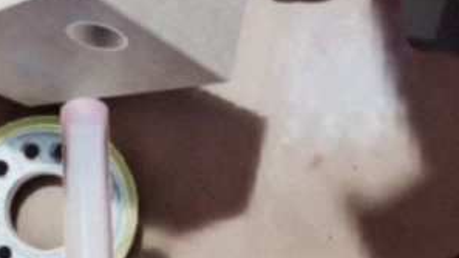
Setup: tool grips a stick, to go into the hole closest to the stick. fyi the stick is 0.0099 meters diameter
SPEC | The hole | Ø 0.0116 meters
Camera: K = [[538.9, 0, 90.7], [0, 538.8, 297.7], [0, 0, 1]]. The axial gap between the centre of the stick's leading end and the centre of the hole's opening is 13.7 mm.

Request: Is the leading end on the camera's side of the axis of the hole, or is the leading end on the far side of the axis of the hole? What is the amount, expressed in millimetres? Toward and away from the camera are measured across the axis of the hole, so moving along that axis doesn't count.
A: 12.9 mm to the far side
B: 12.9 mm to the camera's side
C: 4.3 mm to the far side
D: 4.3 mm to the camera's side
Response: C

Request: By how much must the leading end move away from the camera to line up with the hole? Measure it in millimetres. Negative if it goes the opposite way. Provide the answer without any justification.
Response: -4.3

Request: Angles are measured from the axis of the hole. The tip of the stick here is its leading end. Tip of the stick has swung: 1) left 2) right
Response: 1

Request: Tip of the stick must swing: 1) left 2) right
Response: 2

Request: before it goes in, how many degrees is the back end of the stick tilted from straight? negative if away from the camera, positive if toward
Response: +15°

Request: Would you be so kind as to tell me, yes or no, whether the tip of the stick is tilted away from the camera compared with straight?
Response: Yes
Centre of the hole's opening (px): (96, 36)
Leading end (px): (84, 110)
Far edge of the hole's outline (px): (95, 47)
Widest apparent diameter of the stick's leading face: 47 px
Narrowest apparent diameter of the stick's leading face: 24 px
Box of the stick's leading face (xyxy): [60, 98, 107, 121]
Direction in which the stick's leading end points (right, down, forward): [-0.03, -0.99, 0.16]
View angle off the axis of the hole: 69°
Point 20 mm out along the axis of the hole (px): (78, 135)
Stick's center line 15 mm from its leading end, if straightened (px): (71, 180)
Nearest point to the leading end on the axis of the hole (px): (84, 104)
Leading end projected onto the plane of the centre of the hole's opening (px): (96, 44)
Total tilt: 19°
